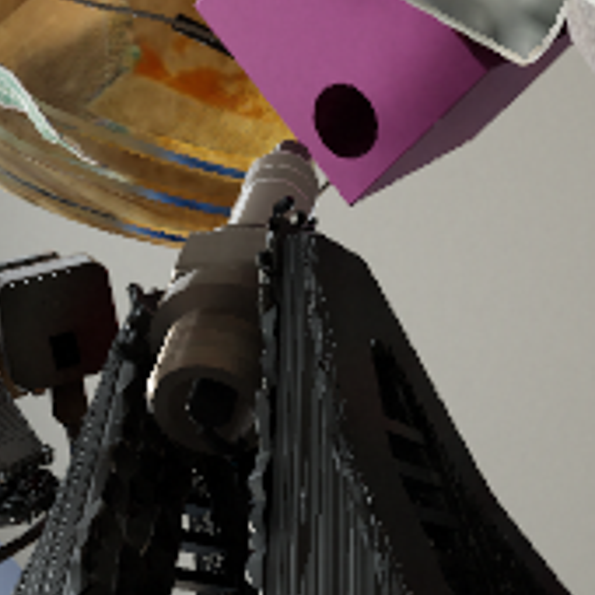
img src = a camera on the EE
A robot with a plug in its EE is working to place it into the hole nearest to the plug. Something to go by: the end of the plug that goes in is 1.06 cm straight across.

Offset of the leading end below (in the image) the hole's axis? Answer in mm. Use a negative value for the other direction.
1.5
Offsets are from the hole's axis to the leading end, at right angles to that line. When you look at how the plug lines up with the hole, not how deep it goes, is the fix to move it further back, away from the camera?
No
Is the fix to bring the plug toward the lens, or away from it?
Toward the lens, 3.3 mm.
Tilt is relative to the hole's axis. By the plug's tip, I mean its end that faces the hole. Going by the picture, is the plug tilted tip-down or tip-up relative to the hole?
tip-up
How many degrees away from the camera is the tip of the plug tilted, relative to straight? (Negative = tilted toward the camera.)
21°
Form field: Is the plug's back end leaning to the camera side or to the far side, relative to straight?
The back end leans 21° to the camera side.
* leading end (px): [292, 155]
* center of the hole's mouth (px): [344, 121]
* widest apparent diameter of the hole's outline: 79 px
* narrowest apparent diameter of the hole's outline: 61 px
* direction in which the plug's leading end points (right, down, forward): [0.23, -0.45, 0.86]
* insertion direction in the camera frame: [0.67, -0.25, 0.70]
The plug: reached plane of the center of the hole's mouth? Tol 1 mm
no
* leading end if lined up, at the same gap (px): [303, 139]
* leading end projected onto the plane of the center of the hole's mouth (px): [333, 137]
